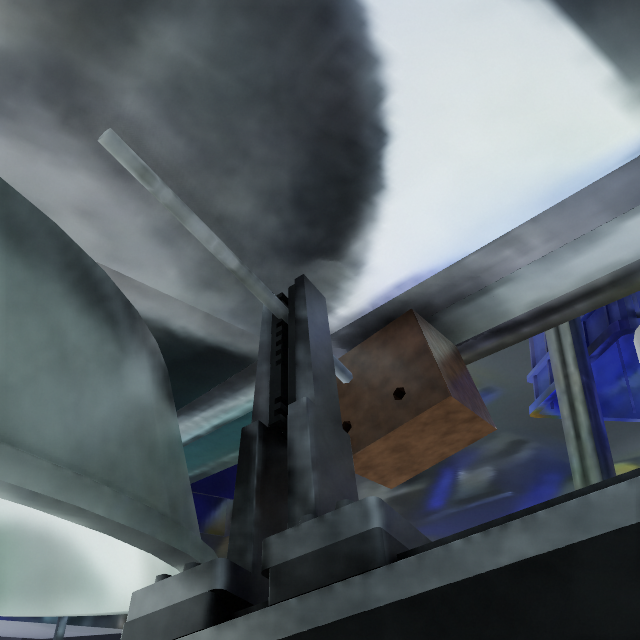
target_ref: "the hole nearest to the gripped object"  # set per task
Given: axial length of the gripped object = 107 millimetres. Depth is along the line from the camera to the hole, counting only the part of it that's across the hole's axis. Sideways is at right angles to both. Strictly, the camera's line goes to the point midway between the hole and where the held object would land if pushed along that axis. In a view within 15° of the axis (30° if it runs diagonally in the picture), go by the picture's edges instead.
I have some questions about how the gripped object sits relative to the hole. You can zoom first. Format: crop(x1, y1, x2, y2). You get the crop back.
crop(340, 350, 440, 450)
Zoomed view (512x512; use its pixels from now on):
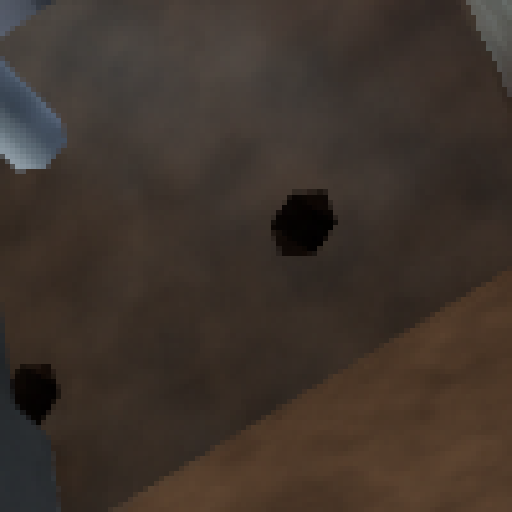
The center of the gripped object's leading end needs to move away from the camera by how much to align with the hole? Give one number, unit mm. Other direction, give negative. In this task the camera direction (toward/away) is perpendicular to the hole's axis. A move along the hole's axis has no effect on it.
-4.9
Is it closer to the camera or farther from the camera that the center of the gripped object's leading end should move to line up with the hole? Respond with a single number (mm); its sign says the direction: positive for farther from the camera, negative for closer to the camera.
-4.9
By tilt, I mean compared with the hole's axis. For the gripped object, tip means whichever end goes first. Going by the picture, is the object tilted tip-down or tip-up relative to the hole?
tip-down
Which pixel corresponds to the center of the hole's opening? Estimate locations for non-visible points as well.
[303, 223]
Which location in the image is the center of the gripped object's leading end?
[40, 145]
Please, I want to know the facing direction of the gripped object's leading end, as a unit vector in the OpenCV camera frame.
[0.57, 0.60, 0.56]
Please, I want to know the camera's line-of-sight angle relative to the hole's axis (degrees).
38
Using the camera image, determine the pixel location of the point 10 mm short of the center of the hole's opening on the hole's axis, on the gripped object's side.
[225, 173]
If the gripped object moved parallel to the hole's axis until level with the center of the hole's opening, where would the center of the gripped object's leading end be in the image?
[219, 255]
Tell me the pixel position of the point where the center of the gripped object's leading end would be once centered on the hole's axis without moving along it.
[126, 109]
